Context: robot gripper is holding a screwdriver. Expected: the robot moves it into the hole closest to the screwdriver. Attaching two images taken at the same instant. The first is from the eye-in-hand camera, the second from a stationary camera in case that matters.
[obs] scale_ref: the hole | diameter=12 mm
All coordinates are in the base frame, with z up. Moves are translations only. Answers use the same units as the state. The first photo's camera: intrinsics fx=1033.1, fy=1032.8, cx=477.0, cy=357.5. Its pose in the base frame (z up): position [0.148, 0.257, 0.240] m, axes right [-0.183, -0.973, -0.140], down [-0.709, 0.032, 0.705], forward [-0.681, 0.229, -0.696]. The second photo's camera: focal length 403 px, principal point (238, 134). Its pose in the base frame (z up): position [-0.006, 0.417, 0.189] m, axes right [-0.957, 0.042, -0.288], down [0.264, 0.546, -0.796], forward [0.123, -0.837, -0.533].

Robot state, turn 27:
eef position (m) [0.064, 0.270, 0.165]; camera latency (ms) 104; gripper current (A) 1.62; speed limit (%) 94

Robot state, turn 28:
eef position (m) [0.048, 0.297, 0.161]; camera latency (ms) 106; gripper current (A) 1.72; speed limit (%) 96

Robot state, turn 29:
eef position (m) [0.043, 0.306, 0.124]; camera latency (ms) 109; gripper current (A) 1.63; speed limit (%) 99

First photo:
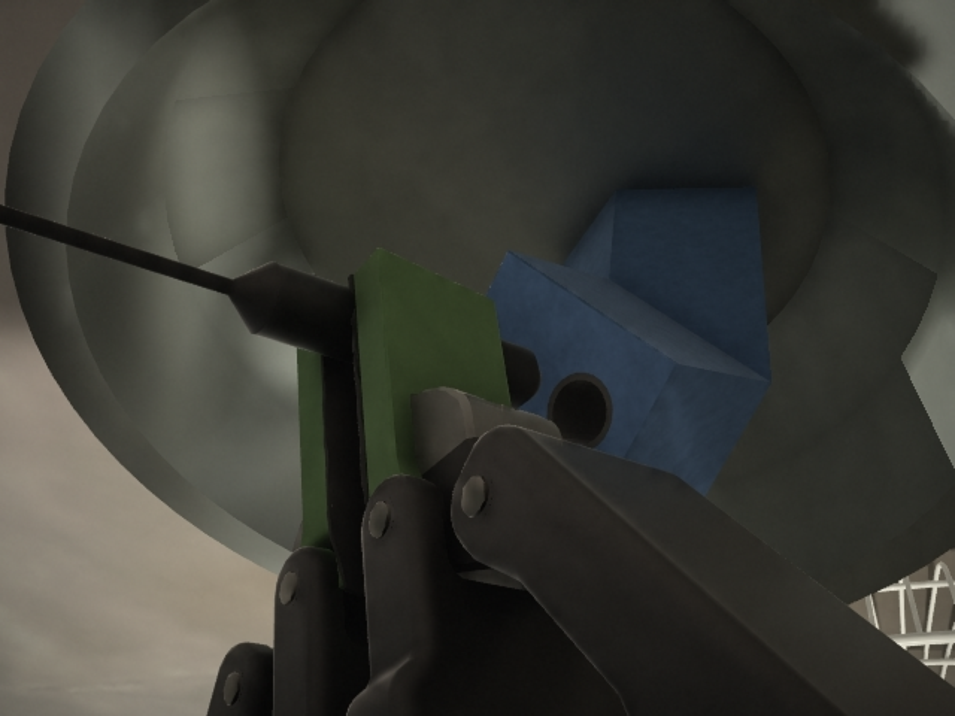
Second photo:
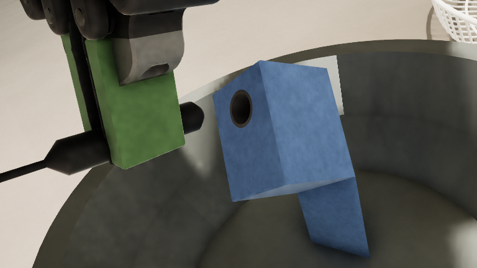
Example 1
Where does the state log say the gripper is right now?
[0.043, 0.306, 0.124]
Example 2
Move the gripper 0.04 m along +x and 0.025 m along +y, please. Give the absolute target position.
[0.083, 0.331, 0.124]
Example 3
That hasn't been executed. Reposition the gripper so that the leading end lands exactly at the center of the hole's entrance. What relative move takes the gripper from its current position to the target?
[-0.014, -0.006, -0.006]
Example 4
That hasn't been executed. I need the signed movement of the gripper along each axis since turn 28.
[-0.005, 0.009, -0.037]
